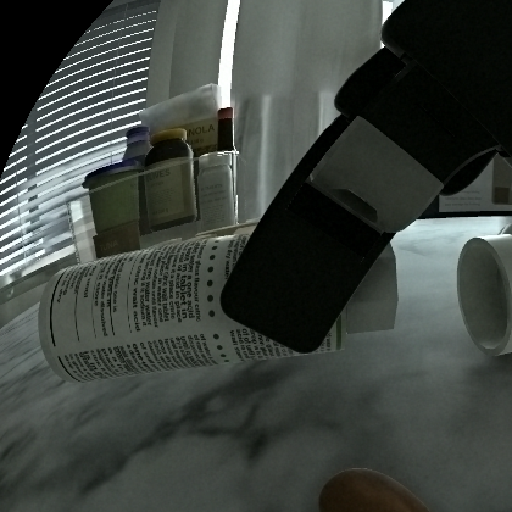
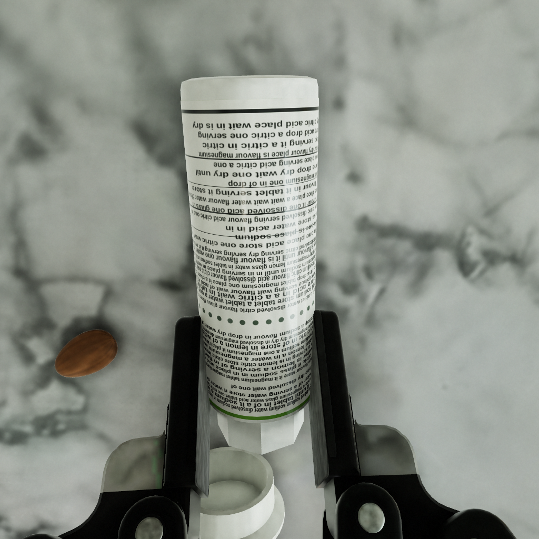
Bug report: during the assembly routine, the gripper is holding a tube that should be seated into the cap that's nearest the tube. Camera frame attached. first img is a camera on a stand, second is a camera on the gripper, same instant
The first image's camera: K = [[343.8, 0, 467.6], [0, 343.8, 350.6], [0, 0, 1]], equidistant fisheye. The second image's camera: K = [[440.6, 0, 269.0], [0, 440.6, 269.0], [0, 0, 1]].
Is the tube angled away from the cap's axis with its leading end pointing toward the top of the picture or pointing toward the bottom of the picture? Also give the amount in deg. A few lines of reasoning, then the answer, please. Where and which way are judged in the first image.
Leading end at (386, 283)
50 mm back along its center line: (184, 303)
If it were straight, that would be at (190, 326)
The difference has a component of 22.9 px toward the top of the picture
At about 4.28 px/mm, that's 22.9 / 4.28 = 5.4 mm
Its tail end leans asin(5.4 / 50) = 6° that way, so its leading end points toward the bottom of the picture
So: down, 6°
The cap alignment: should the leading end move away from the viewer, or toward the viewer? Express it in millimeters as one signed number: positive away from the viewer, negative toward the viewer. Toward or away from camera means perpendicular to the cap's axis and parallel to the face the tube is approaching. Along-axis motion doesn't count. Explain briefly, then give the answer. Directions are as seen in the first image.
The first image: leading end at (386, 283), cap at (480, 297)
The second image: leading end at (260, 423), cap at (225, 477)
Let g be the gap along the axis, d the offset away from the first image's camera, and s the offset downward in the first image
s ≈ -6.9 mm
In the first image it looks 21.9 mm out along the axis: 0.9 g + 0.43 d + 0.02 s = 21.9
In the second image it looks 10.6 mm across the axis (right is positive): 0.97 d - 0.25 s = 10.6
Solving: g = 20.1 mm, d = 9.1 mm
So: -9.1
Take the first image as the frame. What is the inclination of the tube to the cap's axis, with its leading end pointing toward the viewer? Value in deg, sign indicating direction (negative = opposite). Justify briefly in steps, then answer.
Leading end at (386, 283)
50 mm back along its center line: (184, 303)
If it were straight, that would be at (190, 326)
The difference has a component of 3.5 px toward the viewer
At about 1.52 px/mm, that's 3.5 / 1.52 = 2.3 mm
Its tail end leans asin(2.3 / 50) = 3° that way, so its leading end points away from the viewer
So: -3
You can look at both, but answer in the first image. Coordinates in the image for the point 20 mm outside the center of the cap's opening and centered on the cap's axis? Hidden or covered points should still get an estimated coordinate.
(398, 311)
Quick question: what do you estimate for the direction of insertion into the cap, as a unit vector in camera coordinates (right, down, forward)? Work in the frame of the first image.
[0.90, -0.21, 0.37]
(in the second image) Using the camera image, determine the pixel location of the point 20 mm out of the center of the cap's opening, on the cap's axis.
(222, 417)
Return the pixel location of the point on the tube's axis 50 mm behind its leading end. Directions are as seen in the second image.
(255, 253)
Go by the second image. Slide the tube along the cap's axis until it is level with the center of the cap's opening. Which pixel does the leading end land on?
(262, 483)
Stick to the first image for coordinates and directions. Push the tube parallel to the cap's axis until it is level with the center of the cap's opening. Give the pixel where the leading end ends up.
(461, 272)
